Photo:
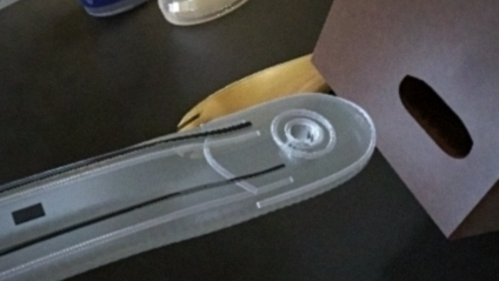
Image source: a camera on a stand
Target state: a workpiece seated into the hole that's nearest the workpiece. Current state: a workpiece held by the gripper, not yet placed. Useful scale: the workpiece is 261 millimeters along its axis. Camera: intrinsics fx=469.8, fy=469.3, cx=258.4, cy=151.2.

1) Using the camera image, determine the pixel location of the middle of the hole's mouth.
[432, 114]

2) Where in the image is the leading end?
[363, 117]

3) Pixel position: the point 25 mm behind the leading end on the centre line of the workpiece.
[261, 155]

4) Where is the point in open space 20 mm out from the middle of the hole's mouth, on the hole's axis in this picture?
[363, 117]

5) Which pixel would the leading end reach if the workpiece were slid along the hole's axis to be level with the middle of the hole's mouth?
[433, 115]

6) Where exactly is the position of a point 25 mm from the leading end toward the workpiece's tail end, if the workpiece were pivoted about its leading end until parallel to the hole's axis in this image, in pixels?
[255, 122]

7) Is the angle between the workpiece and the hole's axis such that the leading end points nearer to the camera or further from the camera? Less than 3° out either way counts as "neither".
neither

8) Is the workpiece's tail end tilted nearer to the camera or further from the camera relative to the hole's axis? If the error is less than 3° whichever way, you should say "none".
none

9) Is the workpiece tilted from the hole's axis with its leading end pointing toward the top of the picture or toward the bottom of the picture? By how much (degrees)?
up, 14°

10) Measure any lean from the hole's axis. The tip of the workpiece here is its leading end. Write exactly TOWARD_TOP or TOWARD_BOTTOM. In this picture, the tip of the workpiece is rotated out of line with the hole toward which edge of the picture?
TOWARD_TOP
